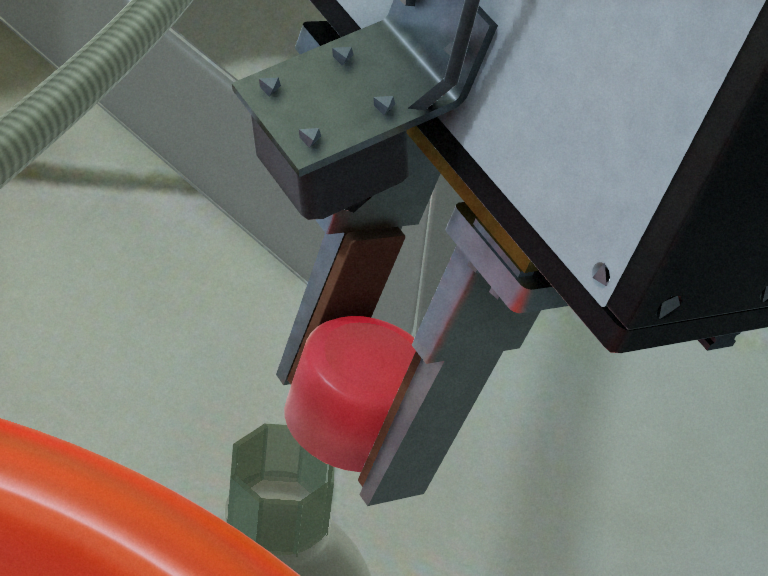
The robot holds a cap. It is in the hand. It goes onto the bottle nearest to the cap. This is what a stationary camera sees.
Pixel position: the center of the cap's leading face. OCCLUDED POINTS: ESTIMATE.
(347, 428)
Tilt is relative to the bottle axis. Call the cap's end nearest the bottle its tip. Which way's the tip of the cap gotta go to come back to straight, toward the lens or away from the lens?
Away
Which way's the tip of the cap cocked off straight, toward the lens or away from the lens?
Toward
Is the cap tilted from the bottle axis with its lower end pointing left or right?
left
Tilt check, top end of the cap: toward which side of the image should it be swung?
Left
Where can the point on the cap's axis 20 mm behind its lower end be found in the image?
(370, 367)
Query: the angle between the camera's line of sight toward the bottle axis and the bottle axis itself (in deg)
39.7°
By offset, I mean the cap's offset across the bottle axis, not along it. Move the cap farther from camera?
No
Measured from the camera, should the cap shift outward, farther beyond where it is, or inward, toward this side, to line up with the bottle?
Inward
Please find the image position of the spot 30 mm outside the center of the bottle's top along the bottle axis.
(291, 378)
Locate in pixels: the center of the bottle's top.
(283, 463)
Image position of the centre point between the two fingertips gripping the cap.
(350, 430)
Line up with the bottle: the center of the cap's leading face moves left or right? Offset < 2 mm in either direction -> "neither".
left
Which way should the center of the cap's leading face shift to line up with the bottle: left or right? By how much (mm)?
left, 14.1 mm
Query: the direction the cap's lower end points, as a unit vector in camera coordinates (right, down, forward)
[-0.27, 0.75, 0.61]
